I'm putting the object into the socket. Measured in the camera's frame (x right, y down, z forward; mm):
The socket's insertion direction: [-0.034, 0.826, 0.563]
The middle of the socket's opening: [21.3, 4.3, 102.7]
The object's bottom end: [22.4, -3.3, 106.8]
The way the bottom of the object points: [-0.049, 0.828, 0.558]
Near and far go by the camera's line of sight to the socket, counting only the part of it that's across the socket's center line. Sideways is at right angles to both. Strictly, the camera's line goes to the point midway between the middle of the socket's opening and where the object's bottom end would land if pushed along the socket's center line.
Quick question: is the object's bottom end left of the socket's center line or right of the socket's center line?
left
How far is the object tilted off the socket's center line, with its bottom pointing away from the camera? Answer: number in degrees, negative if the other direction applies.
-1
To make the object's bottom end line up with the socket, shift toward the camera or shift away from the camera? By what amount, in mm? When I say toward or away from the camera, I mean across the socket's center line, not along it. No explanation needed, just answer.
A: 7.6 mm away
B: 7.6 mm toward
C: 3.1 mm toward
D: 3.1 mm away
B
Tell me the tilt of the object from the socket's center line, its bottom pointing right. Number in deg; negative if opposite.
-1
